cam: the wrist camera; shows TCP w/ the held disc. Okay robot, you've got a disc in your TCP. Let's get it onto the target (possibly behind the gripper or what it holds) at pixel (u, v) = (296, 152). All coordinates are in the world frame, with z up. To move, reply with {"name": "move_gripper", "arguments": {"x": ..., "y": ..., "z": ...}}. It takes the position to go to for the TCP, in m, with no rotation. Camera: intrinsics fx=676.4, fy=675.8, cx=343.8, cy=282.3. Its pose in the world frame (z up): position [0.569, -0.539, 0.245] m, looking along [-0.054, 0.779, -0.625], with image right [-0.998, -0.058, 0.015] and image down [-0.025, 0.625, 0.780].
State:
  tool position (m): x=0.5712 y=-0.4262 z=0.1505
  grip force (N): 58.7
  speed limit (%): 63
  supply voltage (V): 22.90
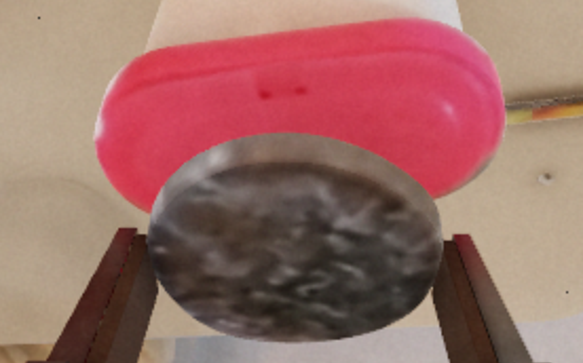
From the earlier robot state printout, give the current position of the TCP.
x=0.5712 y=-0.4262 z=0.1505
